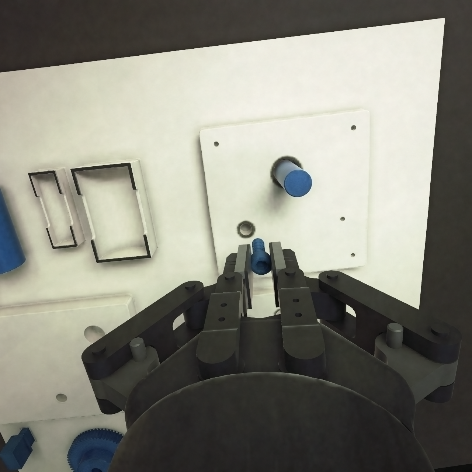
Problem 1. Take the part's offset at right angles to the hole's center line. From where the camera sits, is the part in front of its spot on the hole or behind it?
behind
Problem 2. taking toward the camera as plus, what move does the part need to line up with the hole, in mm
+3.0 mm
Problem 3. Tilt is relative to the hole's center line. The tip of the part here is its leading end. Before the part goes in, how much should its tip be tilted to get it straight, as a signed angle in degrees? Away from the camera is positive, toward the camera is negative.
+7°
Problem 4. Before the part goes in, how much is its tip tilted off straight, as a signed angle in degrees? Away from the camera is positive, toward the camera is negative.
-7°
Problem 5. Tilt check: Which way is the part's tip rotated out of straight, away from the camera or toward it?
The tip is rotated 7° toward the camera.
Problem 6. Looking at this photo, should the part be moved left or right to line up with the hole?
It should be moved left.
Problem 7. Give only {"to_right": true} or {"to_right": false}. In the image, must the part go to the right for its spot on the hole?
{"to_right": false}
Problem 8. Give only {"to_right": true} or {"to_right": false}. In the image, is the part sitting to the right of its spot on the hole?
{"to_right": true}
